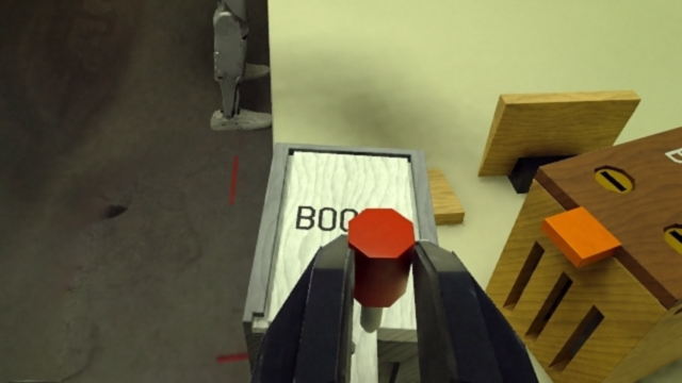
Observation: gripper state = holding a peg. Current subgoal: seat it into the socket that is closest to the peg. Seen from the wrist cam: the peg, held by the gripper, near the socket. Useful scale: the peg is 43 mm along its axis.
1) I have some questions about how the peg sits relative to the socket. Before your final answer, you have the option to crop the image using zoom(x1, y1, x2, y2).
zoom(290, 223, 450, 383)
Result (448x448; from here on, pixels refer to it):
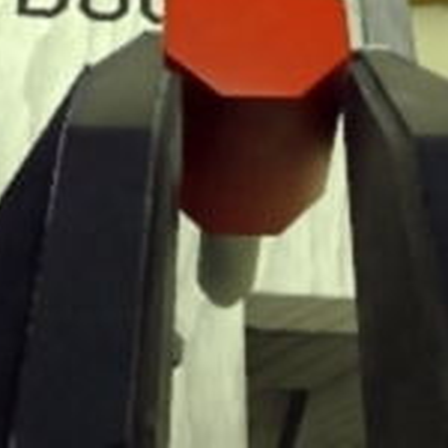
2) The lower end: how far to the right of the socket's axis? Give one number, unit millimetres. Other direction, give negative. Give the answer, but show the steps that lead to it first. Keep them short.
Lower end at [223, 296], socket at [155, 344]
Gap along the axis ≈ 30.0 mm
Pushed straight in, it lands at [200, 429]
Its miss has a component of 55.9 px to the right
Scale that way ≈ 8.33 px/mm
Offset = 55.9 / 8.33 = 6.7 mm
So: 6.7
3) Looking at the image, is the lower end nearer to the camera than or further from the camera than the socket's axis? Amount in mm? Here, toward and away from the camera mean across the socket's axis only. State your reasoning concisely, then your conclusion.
Lower end at [223, 296], socket at [155, 344]
Gap along the axis ≈ 30.0 mm
Pushed straight in, it lands at [200, 429]
Its miss has a component of 76.8 px nearer to the camera
Scale that way ≈ 7.78 px/mm
Offset = 76.8 / 7.78 = 9.9 mm
So: 9.9 mm nearer
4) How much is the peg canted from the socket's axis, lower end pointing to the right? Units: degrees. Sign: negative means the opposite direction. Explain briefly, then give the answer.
Lower end at [223, 296]
30 mm back along its center line: [244, 119]
If it were straight, that would be at [254, 117]
The difference has a component of 9.3 px to the left
At about 11.45 px/mm, that's 9.3 / 11.45 = 0.8 mm
Its upper end leans asin(0.8 / 30) = 2° that way, so its lower end points to the right
So: 2
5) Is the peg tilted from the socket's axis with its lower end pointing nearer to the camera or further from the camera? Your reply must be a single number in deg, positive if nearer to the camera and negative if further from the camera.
-1
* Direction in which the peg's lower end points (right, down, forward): [-0.02, 0.71, 0.70]
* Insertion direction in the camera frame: [-0.05, 0.72, 0.70]
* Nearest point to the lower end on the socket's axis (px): [171, 205]
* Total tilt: 2 degrees
